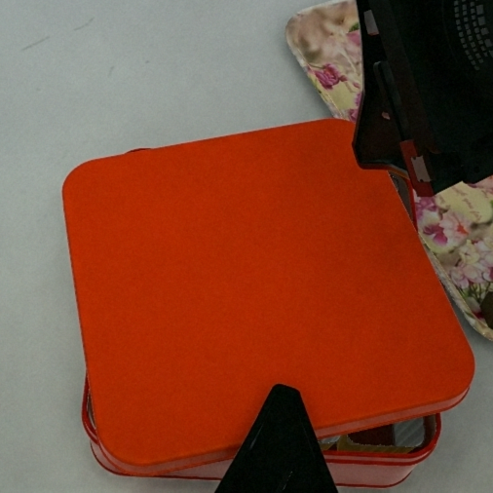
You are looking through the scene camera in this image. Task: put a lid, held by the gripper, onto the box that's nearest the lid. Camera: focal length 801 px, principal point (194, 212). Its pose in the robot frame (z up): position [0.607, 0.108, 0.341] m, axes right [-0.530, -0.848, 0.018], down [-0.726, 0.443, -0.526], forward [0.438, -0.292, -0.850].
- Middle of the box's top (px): (261, 285)
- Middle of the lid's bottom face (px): (250, 278)
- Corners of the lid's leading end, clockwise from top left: (58, 177), (357, 124), (488, 402), (103, 488)
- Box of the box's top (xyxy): [76, 145, 447, 460]
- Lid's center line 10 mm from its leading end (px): (251, 267)
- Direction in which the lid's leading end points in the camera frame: [0.02, 0.60, 0.80]
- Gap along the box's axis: 12.4 mm
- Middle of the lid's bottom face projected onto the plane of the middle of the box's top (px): (248, 288)
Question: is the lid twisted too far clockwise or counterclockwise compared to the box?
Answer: counterclockwise
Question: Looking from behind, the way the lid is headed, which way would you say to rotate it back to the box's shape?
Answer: Clockwise.
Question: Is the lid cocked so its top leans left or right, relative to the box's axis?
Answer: Left
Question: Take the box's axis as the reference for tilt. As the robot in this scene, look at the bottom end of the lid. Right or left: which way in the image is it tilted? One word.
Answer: right
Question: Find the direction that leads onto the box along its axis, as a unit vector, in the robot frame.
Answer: [0.00, 0.00, -1.00]
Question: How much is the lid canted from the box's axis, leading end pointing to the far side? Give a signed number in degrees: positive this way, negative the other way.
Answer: -5
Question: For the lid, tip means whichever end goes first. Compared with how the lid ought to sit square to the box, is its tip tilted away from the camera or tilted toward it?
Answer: Toward it
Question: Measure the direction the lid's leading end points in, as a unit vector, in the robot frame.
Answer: [-0.10, 0.02, -0.99]
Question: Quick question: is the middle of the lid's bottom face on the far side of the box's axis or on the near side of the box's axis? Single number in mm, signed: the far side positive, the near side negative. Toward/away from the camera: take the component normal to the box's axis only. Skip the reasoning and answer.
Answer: -3.0
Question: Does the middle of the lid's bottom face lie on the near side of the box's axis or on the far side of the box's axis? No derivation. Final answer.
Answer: Near side
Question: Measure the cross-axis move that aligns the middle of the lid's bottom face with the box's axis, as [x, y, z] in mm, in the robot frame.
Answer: [-2.5, -6.9, 0.0]
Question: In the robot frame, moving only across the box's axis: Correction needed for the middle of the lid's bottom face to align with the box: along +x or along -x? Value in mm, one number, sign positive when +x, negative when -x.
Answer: -2.5
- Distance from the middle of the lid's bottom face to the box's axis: 7.4 mm
